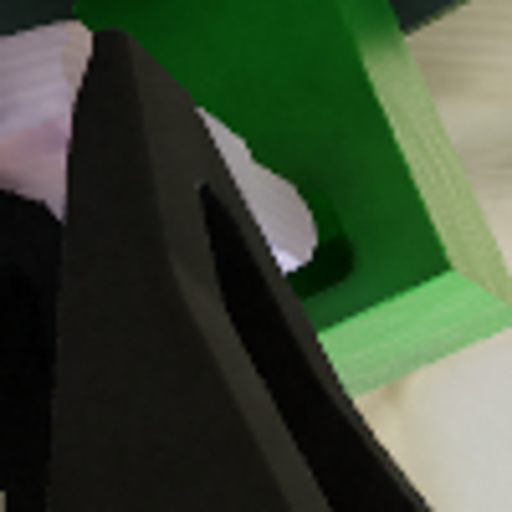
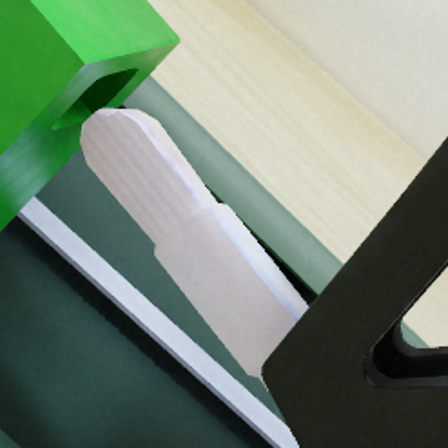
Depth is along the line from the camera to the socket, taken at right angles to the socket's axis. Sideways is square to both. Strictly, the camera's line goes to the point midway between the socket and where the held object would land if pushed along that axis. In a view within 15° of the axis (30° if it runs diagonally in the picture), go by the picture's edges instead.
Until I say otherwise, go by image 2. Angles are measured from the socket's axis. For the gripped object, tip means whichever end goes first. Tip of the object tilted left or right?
Right
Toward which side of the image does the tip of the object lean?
Right
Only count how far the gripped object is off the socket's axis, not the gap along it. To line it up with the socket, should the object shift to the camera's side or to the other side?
the camera's side
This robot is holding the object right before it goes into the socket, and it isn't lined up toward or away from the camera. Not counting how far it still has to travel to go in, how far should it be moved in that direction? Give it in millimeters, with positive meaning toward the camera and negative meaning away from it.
+2.0 mm
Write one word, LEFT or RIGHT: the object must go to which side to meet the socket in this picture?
RIGHT
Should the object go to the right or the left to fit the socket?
It should go to the right.
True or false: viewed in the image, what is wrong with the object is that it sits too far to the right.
False
